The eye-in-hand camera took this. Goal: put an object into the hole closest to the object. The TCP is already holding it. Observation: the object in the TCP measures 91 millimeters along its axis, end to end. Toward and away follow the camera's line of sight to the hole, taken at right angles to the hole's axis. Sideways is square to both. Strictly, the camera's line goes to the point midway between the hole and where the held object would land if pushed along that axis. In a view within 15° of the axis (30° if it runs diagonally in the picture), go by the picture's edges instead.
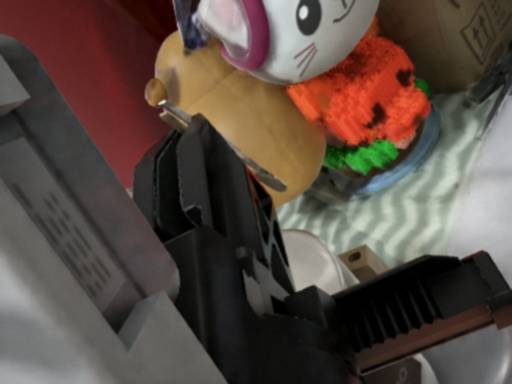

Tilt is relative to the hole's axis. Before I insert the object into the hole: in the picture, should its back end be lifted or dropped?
Lifted
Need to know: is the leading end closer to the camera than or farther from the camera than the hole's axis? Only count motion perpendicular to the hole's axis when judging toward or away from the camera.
closer
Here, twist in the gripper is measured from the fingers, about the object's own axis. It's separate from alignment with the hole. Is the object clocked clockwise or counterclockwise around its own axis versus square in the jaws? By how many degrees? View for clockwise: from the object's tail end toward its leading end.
Hard to tell from this view: somewhere between 19° clockwise and 10° counterclockwise. A closer look or another angle would help.
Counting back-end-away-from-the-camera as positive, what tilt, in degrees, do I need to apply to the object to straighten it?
28 degrees
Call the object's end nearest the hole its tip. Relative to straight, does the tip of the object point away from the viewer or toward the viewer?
away
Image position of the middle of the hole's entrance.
(354, 256)
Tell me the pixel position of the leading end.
(283, 189)
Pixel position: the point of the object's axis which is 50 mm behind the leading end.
(230, 153)
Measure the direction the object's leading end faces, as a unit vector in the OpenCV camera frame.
[0.45, 0.27, 0.85]
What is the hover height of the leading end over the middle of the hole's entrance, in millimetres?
65.4 mm
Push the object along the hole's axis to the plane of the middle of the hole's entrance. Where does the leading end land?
(358, 260)
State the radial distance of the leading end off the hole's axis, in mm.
3.8 mm
